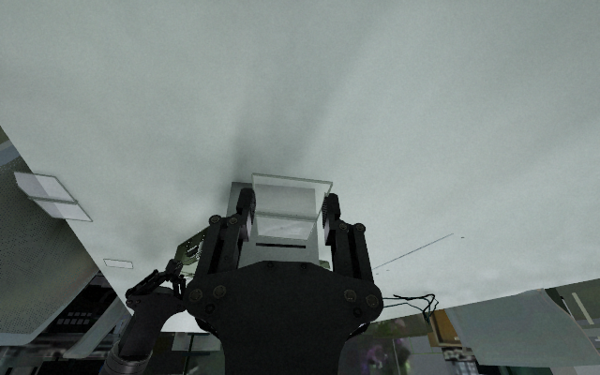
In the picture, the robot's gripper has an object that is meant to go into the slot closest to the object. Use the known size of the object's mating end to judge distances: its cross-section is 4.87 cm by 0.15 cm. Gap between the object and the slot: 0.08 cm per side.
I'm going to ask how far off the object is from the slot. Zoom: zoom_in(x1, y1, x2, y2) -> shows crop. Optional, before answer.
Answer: zoom_in(210, 120, 350, 260)
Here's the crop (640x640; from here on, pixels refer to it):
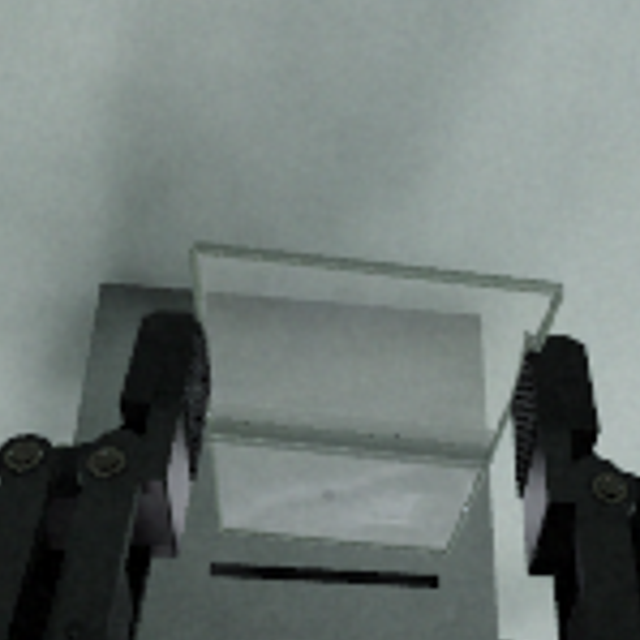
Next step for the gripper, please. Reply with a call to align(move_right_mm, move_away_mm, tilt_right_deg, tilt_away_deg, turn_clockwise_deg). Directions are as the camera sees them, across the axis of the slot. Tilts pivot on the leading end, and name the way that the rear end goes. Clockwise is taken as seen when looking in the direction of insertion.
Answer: align(0.2, -2.5, 2, 5, -4)
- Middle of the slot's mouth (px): (325, 575)
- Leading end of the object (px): (335, 540)
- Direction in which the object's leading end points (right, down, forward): [-0.11, 0.50, 0.86]
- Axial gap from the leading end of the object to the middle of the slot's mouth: 13.6 mm
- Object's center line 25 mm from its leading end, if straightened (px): (349, 488)
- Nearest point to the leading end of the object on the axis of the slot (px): (332, 551)
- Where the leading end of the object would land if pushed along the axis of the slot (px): (328, 565)
